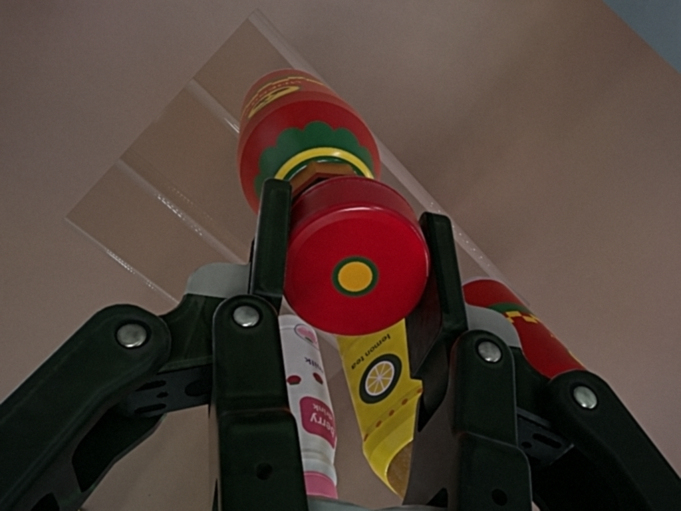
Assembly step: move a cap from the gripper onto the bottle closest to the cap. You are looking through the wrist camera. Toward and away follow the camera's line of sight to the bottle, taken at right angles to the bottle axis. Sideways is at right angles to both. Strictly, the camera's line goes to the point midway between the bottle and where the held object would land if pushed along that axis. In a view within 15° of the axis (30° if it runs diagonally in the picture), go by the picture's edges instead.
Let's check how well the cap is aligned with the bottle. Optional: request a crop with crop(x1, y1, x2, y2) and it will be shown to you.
crop(220, 110, 450, 340)
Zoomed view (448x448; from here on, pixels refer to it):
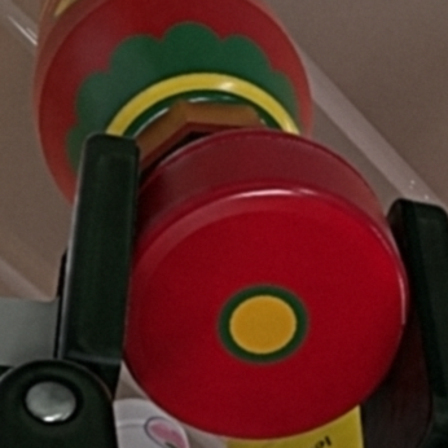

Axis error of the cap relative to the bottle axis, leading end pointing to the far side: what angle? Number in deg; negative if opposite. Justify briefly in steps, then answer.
If it were straight, the cap would be seen about 24° from end-on
It's seen about 26° from end-on
Its rear end leans 26 - 24 = 2° to the far side, so its leading end points to the near side
So: -2

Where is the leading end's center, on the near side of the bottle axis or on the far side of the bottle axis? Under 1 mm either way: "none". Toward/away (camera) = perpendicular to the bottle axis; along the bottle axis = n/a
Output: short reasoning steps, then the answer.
Leading end at [252, 253], bottle at [216, 215]
Gap along the axis ≈ 22.0 mm
Pushed straight on, it lands at [227, 200]
Its miss has a component of 8.9 px to the near side
Scale that way ≈ 6.15 px/mm
Offset = 8.9 / 6.15 = 1.4 mm
So: near side

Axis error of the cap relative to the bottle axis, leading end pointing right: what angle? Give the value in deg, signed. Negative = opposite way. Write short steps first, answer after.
Leading end at [252, 253]
10 mm back along its center line: [257, 288]
If it were straight, that would be at [265, 283]
The difference has a component of 9.7 px left
At about 8.03 px/mm, that's 9.7 / 8.03 = 1.2 mm
Its rear end leans asin(1.2 / 10) = 7° that way, so its leading end points right
So: 7
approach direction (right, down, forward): [-0.15, -0.39, 0.91]
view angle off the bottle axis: 21°
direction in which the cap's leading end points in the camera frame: [-0.05, -0.46, 0.88]
